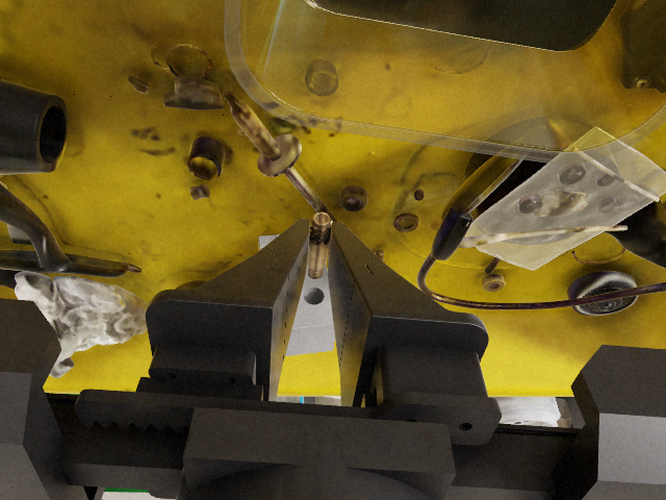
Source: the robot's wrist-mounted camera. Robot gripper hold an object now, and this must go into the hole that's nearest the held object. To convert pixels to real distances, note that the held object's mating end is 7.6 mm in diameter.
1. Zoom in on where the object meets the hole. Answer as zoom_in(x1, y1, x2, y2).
zoom_in(250, 210, 360, 320)
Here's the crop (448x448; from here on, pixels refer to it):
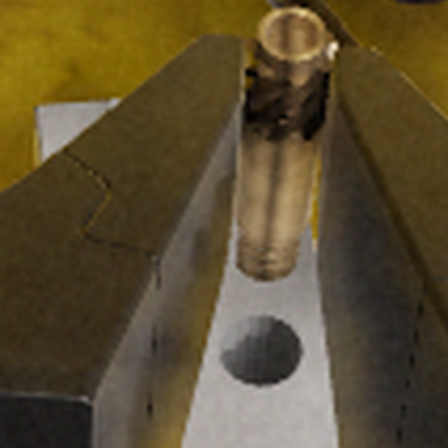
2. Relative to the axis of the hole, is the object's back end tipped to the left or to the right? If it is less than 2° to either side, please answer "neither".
neither
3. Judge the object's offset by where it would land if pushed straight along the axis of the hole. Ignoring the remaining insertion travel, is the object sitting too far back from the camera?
Yes.
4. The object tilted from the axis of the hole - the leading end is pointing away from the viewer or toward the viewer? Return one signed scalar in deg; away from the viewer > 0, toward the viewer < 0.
1
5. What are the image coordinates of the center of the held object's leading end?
(265, 252)
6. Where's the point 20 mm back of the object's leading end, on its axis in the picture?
(281, 126)
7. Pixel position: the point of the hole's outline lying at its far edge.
(264, 314)
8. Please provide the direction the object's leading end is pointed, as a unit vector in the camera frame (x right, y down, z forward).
[-0.10, 0.60, 0.80]
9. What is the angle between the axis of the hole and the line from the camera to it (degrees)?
33
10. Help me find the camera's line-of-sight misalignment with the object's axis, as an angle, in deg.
34
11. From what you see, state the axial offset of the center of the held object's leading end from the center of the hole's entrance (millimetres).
12.4
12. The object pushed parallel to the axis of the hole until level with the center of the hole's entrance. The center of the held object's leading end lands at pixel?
(258, 322)
